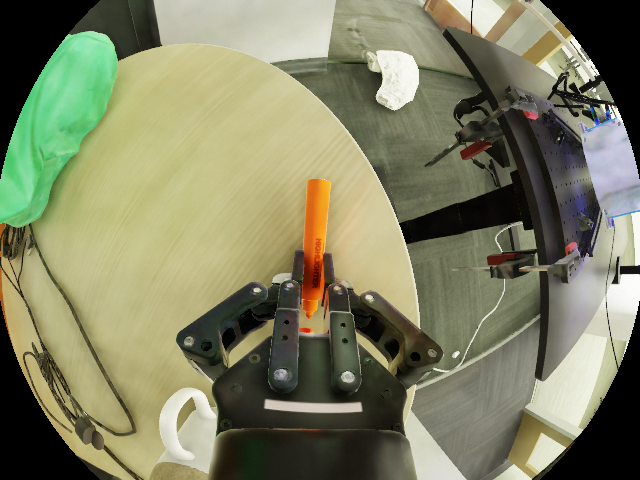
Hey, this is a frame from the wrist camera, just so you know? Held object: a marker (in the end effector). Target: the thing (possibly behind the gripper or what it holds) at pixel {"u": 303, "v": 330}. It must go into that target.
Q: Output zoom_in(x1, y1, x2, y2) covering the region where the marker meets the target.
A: zoom_in(260, 270, 360, 370)
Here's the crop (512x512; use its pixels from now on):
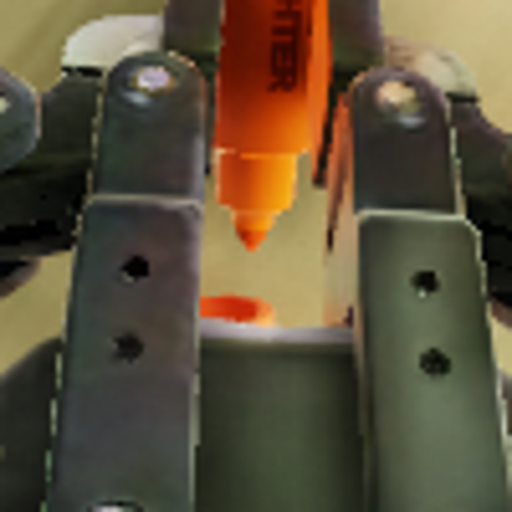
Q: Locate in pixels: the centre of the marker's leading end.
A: (250, 254)
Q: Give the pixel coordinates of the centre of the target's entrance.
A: (220, 309)
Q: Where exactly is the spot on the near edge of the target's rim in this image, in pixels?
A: (220, 322)
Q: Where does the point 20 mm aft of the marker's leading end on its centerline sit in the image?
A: (258, 129)
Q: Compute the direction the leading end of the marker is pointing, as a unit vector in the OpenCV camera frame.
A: [-0.07, 1.00, 0.01]
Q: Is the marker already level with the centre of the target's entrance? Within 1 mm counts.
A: no
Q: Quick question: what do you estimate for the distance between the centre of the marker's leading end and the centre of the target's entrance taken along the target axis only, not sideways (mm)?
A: 9.0
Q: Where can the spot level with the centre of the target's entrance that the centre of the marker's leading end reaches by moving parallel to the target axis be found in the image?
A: (251, 310)
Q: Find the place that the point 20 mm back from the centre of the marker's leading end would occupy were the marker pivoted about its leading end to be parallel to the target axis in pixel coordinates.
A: (247, 127)
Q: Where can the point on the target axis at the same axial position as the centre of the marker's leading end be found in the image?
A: (218, 254)
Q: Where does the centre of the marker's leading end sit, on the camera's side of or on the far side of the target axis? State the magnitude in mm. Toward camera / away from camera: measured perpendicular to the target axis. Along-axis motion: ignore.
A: Unclear from this view: probably between 8.0 mm to the camera's side and 3.0 mm to the far side. A closer look or another angle would help.
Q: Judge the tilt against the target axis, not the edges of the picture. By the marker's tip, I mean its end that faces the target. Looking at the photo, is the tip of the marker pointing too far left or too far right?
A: It's pointing too far left.
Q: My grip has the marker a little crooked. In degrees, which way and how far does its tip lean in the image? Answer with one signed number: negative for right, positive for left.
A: 5°
